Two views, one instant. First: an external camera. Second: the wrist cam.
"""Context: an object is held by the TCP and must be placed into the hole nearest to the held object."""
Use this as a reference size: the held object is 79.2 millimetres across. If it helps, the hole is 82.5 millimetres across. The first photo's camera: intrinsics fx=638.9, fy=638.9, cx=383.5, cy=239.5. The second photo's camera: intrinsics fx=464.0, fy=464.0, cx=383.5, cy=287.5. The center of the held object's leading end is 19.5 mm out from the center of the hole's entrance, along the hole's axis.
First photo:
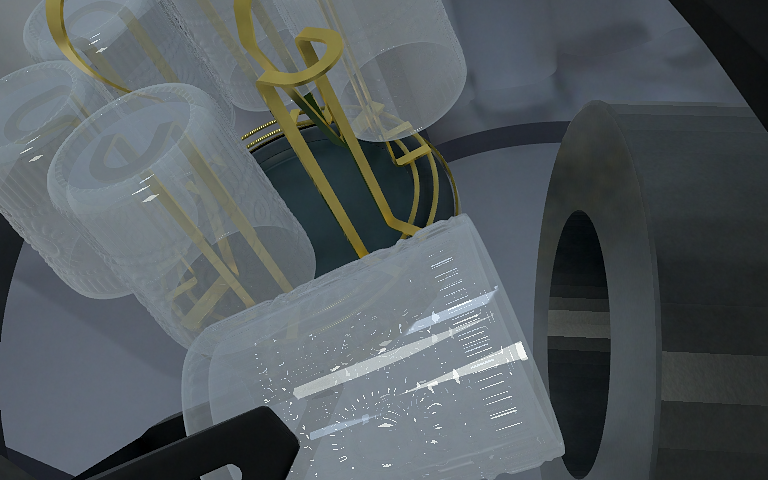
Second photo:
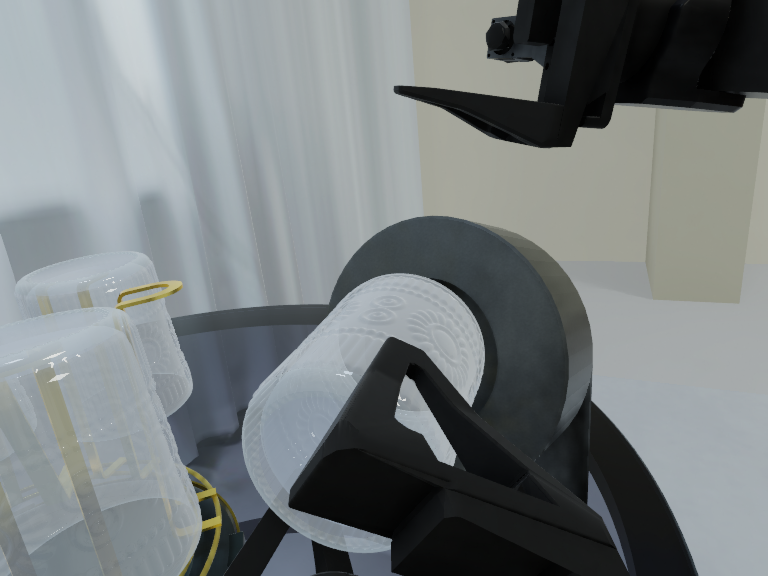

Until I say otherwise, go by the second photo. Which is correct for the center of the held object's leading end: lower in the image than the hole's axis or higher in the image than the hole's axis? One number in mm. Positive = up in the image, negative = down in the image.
+5.8
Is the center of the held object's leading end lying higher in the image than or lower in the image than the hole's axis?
Higher
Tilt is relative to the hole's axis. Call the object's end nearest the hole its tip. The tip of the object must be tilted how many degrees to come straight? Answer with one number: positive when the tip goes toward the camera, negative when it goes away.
+12°
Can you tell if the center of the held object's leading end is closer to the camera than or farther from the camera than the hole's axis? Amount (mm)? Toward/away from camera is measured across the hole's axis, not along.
2.4 mm closer
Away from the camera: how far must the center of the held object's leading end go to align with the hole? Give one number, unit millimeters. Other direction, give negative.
+2.4
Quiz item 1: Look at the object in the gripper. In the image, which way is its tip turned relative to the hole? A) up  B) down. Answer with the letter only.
A
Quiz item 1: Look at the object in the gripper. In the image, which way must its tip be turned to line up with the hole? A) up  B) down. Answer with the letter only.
B
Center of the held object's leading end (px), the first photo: [513, 328]
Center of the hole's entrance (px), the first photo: [572, 340]
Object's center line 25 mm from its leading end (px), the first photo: [438, 357]
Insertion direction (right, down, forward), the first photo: [1.00, 0.04, -0.06]
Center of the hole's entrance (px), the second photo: [424, 353]
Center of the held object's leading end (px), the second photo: [406, 347]
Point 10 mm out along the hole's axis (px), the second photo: [415, 356]
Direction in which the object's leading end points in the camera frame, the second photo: [0.29, -0.30, 0.91]
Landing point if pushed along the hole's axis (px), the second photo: [425, 342]
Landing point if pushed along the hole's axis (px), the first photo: [576, 331]
